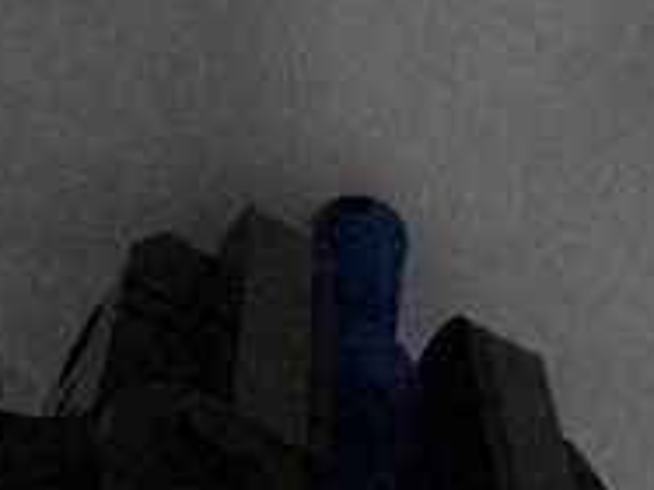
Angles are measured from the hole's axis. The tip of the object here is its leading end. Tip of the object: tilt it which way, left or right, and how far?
14° to the left
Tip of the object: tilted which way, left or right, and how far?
14° to the right
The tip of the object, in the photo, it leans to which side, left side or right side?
right
